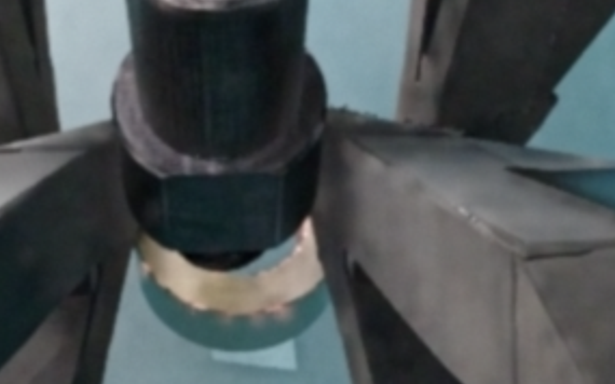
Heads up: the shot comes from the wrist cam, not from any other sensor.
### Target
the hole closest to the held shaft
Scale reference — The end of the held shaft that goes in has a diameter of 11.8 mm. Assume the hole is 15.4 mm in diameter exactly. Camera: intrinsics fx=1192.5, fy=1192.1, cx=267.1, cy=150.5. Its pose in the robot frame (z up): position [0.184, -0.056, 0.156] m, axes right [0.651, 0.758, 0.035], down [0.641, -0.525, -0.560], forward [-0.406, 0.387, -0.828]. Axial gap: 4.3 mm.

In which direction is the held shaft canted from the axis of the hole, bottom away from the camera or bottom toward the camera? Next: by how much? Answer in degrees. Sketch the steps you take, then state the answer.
Bottom at (220, 229)
30 mm back along its center line: (216, 71)
If it were straight, that would be at (220, 61)
The difference has a component of 9.9 px toward the camera
At about 8.76 px/mm, that's 9.9 / 8.76 = 1.1 mm
Its top leans asin(1.1 / 30) = 2° that way, so its bottom points away from the camera
Answer: 2 degrees away
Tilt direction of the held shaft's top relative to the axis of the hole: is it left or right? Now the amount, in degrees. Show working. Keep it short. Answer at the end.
Bottom at (220, 229)
30 mm back along its center line: (216, 71)
If it were straight, that would be at (220, 61)
The difference has a component of 3.9 px left
At about 11.12 px/mm, that's 3.9 / 11.12 = 0.4 mm
Its top leans asin(0.4 / 30) = 1° that way, so its bottom points right
Answer: 1 degree left
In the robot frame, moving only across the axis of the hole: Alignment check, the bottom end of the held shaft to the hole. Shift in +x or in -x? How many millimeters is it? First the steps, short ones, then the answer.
Move right ≈ 2.2 mm, along [0.65, 0.76, 0.00]
Move away from the camera ≈ 4.3 mm, along [-0.76, 0.65, 0.00]
x: 2.2 × 0.65 + 4.3 × -0.76 = -1.8 mm
Answer: 1.8 mm -x
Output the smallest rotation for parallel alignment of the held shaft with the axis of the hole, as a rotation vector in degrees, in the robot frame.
[-2, -1, 0]
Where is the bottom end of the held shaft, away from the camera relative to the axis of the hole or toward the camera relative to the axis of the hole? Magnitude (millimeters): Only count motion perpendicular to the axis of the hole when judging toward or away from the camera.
4.3 mm toward
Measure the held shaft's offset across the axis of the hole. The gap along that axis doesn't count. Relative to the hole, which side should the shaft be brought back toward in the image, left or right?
Right
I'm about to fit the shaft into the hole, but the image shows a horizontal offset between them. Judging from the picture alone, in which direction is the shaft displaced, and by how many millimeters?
Left, 2.2 mm.
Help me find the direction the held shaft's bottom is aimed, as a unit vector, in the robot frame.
[-0.02, 0.03, -1.00]
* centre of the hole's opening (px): (239, 217)
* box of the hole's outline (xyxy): [173, 161, 305, 275]
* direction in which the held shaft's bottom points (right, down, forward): [-0.02, 0.53, 0.85]
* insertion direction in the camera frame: [-0.04, 0.56, 0.83]
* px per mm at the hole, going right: 8.6
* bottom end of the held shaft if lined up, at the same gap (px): (240, 197)
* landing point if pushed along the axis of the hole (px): (220, 248)
